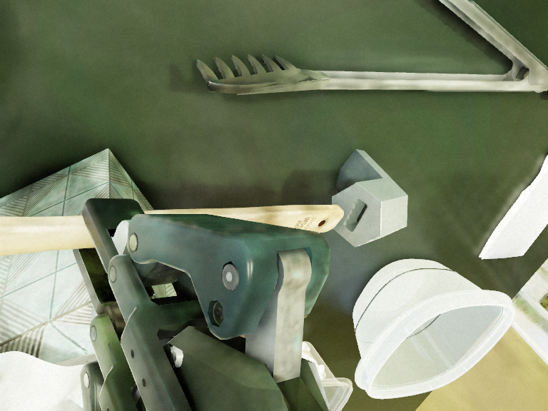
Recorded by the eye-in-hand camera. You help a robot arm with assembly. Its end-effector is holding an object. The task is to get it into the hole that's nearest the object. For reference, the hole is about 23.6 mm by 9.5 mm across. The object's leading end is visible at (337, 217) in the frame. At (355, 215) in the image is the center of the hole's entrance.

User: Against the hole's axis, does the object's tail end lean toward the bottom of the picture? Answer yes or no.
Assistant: No
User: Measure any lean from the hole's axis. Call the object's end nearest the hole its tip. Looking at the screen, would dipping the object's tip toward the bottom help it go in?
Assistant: No
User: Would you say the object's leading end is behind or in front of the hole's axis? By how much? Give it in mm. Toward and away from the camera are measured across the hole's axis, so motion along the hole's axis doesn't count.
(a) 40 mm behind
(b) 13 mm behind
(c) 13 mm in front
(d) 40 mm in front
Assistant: b
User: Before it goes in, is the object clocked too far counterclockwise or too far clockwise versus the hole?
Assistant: clockwise
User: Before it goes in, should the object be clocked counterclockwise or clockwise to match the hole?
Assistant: counterclockwise
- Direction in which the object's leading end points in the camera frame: [0.69, -0.02, 0.72]
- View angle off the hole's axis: 33 degrees
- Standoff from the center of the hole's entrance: 2 mm
